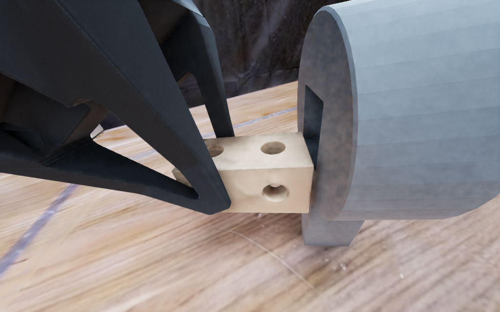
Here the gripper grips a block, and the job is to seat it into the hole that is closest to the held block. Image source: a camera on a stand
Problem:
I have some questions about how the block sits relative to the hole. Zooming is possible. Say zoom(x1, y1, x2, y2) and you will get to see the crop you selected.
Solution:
zoom(100, 50, 360, 310)
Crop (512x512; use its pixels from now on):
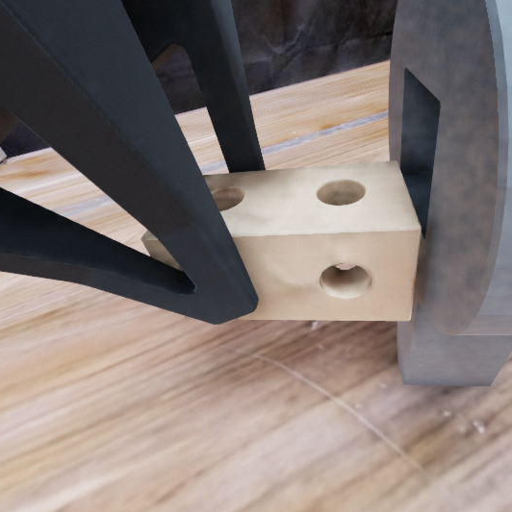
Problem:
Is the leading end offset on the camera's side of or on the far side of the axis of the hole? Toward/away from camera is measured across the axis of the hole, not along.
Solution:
Far side
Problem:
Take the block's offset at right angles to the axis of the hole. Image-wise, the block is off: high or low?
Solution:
Low
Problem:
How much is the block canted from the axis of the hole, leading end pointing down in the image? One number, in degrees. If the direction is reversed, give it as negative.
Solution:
1
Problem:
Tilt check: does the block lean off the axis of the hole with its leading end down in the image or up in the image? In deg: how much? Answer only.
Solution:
1° down
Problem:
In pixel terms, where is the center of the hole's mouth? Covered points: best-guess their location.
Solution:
(414, 149)
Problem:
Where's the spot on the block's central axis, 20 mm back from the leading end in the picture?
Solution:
(326, 239)
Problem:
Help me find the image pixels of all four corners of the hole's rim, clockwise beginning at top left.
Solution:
(404, 66), (440, 102), (424, 241), (399, 175)
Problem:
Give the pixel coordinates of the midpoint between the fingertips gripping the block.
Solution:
(252, 269)
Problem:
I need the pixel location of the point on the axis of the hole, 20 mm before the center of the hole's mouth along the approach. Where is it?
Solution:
(330, 157)
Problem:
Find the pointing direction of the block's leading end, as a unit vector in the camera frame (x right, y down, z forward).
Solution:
[0.98, -0.05, -0.17]
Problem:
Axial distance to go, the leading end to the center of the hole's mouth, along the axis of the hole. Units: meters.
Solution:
0.0030 m
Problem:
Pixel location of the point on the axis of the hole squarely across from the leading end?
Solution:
(401, 150)
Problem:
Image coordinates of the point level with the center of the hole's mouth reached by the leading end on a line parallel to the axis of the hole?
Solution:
(416, 236)
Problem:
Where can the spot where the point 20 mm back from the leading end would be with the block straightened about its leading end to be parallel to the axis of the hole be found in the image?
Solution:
(326, 241)
